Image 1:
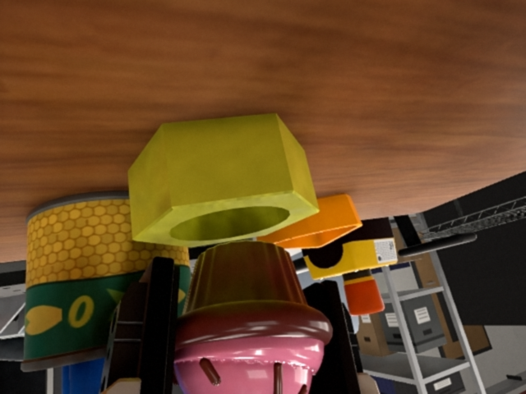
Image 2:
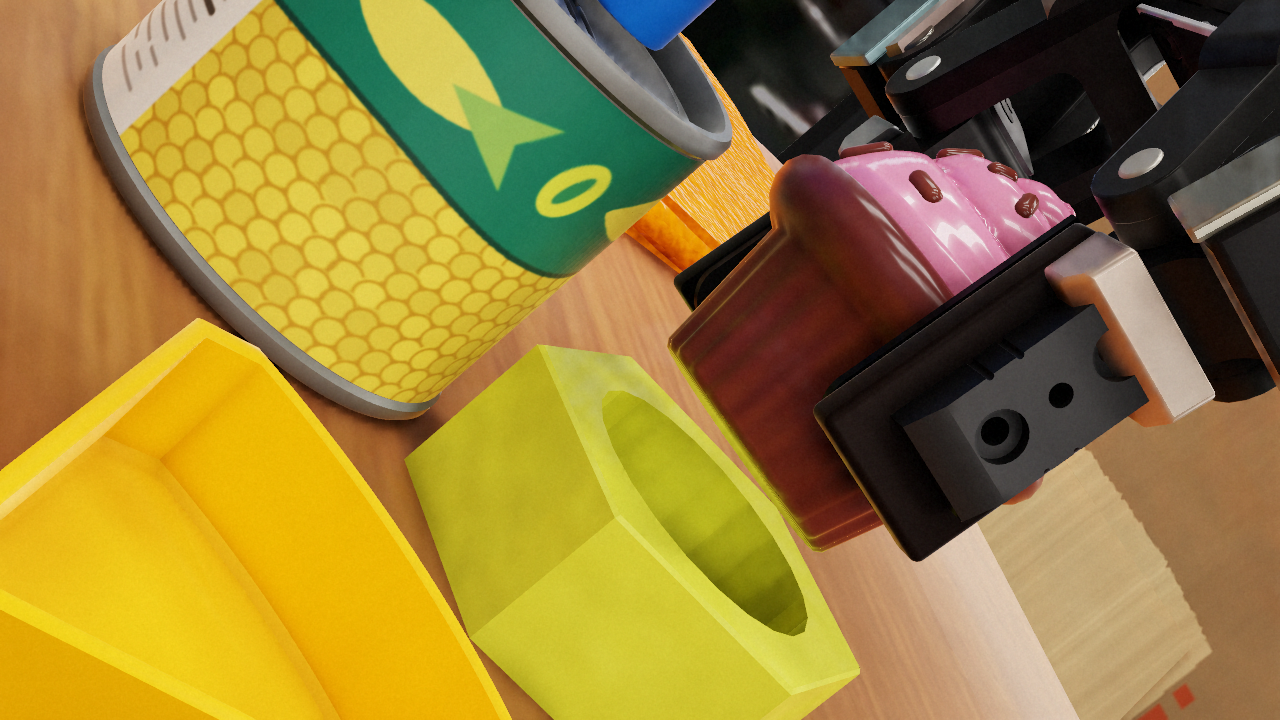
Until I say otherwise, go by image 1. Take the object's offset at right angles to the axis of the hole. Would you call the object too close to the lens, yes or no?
No
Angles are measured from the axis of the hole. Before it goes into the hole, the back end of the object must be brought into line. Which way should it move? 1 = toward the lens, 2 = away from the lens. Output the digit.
2
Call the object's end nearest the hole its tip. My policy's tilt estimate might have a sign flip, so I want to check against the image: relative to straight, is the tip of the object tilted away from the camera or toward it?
The tip is tilted away from the camera.
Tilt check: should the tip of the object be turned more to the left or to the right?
left
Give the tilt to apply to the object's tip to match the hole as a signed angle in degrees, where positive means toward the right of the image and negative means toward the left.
-7°
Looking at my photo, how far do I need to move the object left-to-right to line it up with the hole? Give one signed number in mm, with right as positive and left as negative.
-2 mm
